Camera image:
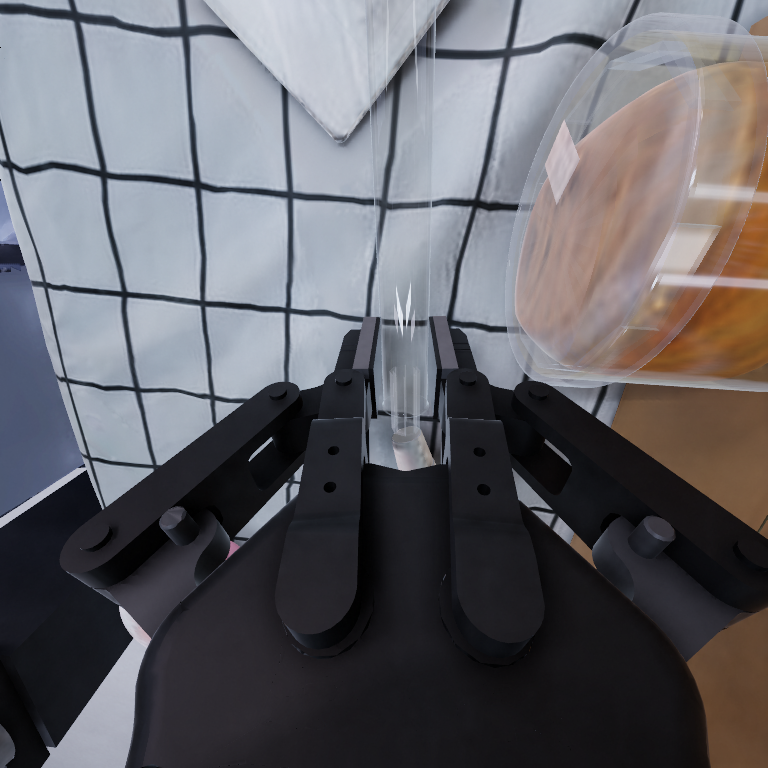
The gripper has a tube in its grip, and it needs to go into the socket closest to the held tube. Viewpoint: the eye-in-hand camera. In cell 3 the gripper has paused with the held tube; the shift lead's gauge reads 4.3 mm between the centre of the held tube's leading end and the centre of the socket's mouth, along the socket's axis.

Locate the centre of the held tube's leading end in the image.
[405, 428]
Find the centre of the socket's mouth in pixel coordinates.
[406, 434]
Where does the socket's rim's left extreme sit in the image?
[392, 438]
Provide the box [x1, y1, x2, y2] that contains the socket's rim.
[392, 426, 419, 442]
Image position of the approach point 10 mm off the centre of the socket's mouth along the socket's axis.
[400, 416]
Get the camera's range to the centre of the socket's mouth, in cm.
16.0 cm
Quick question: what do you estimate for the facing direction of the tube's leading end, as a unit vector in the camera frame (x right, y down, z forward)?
[0.04, 0.88, 0.46]
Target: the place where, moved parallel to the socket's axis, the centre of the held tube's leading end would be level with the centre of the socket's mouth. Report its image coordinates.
[408, 435]
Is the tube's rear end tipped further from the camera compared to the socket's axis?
no
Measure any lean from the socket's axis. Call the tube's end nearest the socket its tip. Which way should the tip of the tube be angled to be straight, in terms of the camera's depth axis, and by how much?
Toward the camera, 8°
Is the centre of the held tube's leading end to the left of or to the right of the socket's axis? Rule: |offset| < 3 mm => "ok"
ok
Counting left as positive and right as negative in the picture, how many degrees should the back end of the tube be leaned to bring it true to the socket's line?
14°
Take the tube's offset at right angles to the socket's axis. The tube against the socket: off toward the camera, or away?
toward the camera
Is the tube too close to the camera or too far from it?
Too close
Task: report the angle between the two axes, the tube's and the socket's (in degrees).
16
